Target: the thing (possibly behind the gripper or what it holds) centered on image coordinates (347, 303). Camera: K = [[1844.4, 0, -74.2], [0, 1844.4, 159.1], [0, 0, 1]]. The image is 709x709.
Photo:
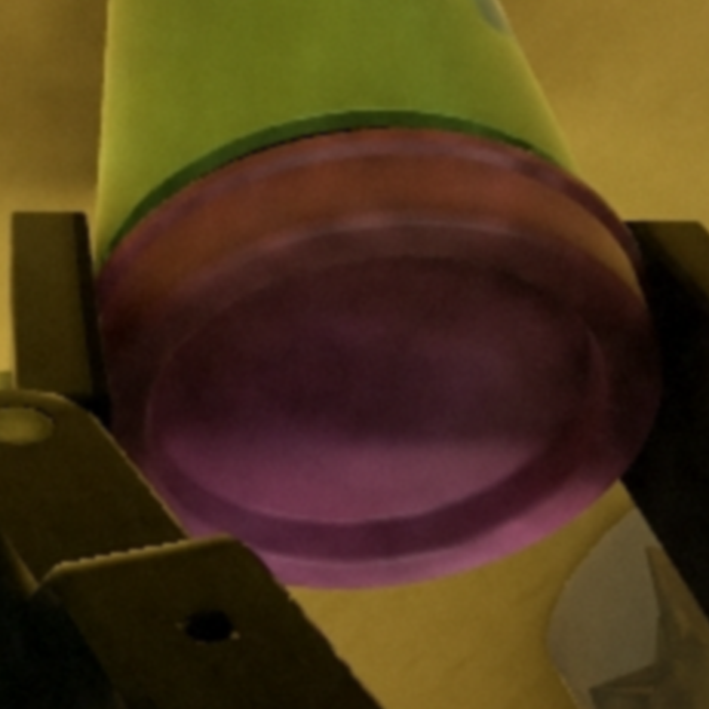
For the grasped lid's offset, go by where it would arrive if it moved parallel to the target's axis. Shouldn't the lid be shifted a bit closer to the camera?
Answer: Yes

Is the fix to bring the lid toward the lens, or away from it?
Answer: Toward the lens, 1.8 mm.

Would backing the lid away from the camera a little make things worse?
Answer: Yes
